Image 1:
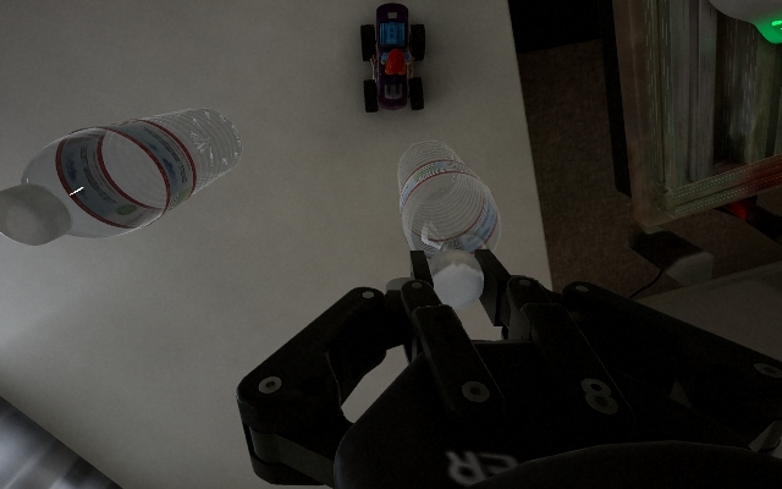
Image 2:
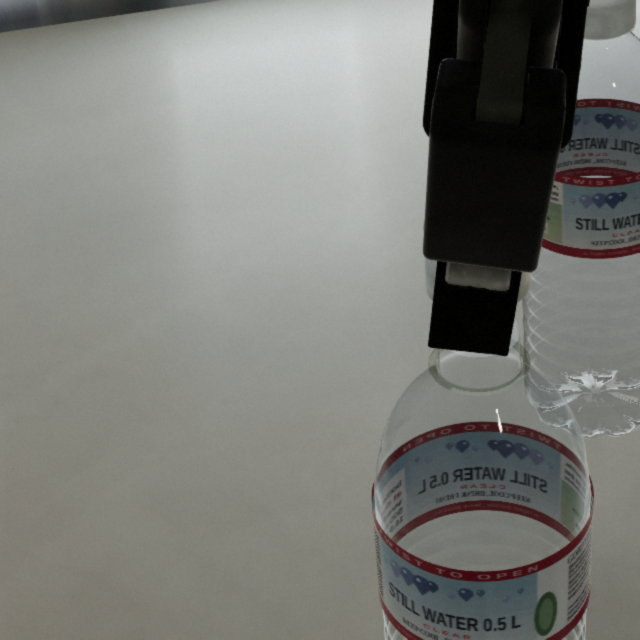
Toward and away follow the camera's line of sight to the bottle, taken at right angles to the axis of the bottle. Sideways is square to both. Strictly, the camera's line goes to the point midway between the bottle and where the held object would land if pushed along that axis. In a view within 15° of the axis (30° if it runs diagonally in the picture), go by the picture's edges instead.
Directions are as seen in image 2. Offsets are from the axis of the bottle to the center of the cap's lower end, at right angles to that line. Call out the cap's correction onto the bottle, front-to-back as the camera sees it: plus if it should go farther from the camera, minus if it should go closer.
-10.3 mm

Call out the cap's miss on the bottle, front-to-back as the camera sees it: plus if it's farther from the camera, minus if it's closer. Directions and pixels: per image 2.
+10.3 mm
